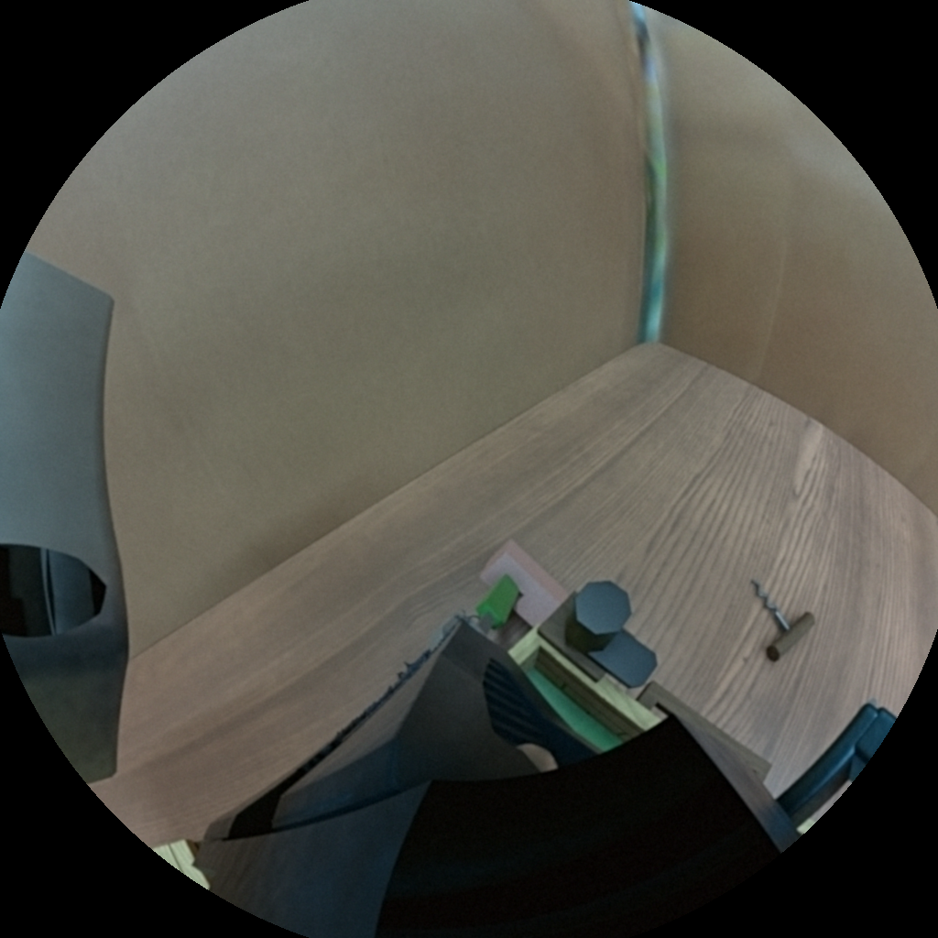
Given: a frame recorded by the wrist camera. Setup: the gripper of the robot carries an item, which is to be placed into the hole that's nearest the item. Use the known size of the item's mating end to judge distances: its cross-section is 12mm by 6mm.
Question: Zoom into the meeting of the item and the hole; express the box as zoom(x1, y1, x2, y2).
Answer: zoom(450, 540, 550, 640)
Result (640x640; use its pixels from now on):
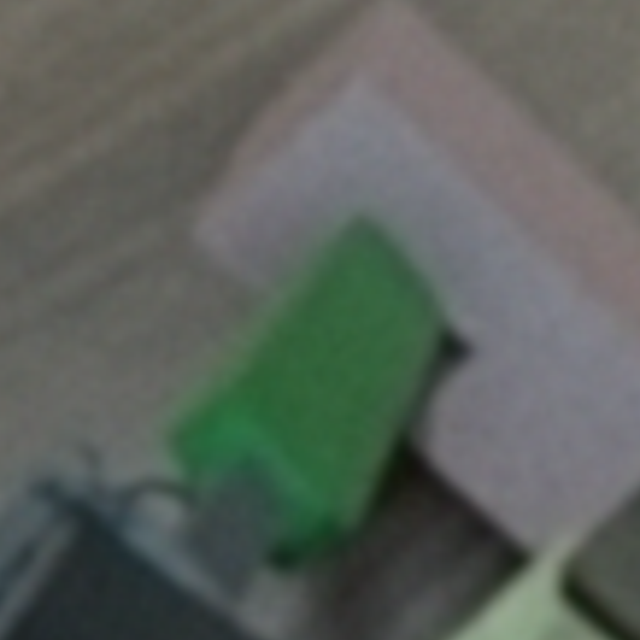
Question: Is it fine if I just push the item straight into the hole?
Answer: Not yet. Swing the item's rear end 4.1 degrees right and 2.6 degrees away from the camera, pivoting on its leading end. Twist it 6.3 degrees counterclockwise, as seen from its rear end. Move the item 2.3 mm right and 5.7 mm away from the camera. Then slide it straight in.
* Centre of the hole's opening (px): (396, 329)
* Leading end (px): (382, 277)
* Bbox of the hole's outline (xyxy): [314, 252, 478, 406]
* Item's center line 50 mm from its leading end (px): (284, 438)
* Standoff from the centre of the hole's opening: 3.7 mm
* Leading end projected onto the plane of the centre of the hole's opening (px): (385, 266)
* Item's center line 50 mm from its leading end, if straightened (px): (330, 481)
